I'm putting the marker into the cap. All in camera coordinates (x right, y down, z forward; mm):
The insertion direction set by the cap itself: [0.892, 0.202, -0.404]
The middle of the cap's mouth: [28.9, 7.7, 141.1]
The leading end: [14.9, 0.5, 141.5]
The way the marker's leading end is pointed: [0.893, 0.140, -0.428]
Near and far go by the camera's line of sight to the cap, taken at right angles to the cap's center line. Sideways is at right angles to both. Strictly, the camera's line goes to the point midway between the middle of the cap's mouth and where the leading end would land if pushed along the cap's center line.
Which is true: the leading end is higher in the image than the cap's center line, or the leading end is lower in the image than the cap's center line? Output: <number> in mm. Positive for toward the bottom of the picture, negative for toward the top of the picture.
-4

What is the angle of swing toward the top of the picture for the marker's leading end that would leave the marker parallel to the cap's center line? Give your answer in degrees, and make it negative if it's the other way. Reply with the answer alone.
-3

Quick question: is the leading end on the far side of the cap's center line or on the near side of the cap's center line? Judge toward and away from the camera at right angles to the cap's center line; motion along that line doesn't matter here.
Near side

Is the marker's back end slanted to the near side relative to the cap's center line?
No
